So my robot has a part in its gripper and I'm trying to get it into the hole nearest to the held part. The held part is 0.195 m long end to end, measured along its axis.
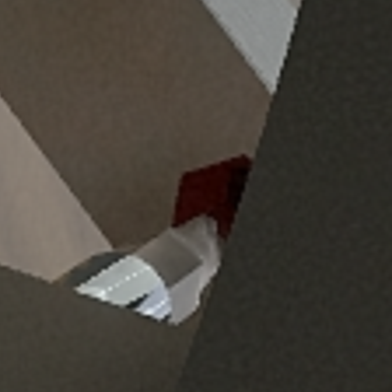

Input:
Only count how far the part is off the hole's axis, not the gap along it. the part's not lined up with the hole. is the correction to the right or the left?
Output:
to the right

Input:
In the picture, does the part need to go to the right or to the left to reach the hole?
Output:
It needs to go to the right.

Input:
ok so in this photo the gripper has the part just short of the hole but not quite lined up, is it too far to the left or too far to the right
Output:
too far to the left

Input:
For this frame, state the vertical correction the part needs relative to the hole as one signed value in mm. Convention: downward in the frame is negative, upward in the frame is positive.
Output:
+1.2 mm
